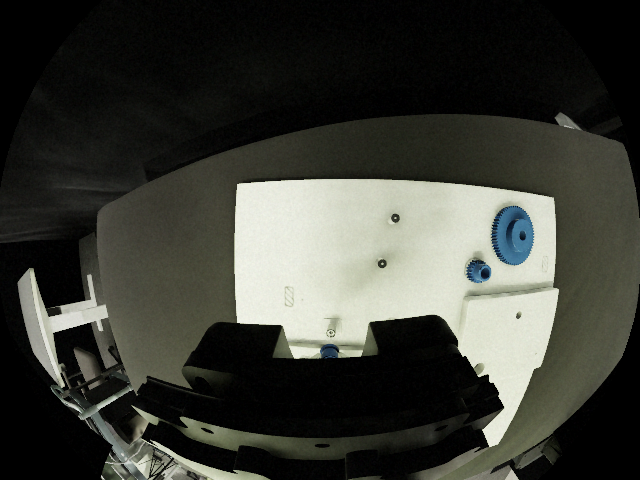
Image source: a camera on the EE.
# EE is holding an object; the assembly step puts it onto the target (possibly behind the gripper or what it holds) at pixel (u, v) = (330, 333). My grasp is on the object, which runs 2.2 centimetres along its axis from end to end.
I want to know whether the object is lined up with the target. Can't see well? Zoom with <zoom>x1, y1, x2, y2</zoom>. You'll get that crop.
<zoom>290, 300, 390, 400</zoom>
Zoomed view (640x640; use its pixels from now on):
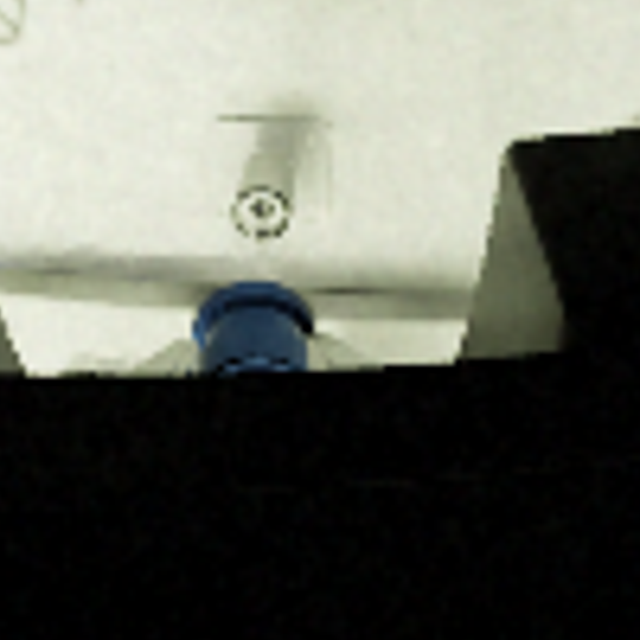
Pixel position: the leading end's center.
(254, 326)
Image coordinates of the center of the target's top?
(261, 215)
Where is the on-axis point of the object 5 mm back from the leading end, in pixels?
(255, 351)
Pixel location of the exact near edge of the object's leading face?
(266, 277)
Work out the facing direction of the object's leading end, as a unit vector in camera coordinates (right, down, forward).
[0.02, -0.13, 0.99]
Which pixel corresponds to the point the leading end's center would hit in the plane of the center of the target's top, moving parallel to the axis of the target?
(276, 216)
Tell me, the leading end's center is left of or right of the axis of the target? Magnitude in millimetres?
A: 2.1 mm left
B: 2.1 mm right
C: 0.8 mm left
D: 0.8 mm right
B
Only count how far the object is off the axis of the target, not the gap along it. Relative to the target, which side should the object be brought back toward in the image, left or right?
Left
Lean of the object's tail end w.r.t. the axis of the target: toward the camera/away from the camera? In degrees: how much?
Can't tell exactly from this view: probably between 9° toward and 20° away. A closer look or another angle would help.
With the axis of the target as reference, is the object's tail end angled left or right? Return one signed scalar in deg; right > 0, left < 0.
8
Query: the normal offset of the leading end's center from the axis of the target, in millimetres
2.2 mm
